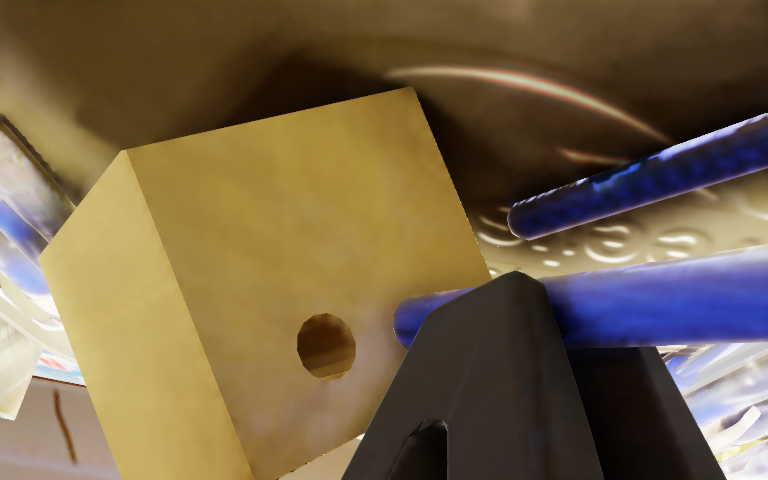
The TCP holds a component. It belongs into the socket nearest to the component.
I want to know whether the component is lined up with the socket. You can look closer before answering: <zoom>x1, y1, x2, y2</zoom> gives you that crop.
<zoom>260, 190, 530, 460</zoom>
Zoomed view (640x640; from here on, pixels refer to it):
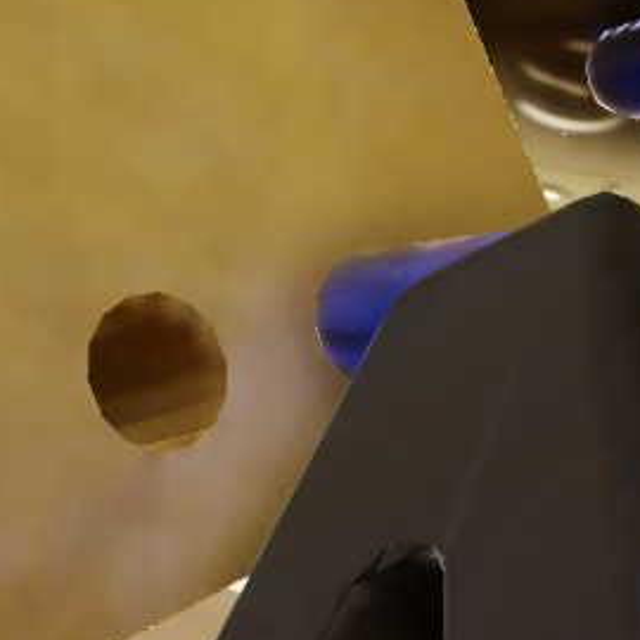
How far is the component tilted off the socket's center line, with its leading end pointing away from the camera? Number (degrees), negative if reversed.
6
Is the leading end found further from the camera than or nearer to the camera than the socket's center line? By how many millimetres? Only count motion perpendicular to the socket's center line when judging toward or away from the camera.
9.9 mm further
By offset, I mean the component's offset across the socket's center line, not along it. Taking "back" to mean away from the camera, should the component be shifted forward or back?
forward
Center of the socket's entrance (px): (158, 370)
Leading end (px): (354, 317)
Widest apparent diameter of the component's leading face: 122 px
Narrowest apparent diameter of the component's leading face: 103 px
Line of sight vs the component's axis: 31 deg
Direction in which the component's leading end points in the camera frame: [-0.48, 0.13, 0.87]
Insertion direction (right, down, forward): [-0.53, 0.26, 0.81]
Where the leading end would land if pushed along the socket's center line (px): (315, 330)
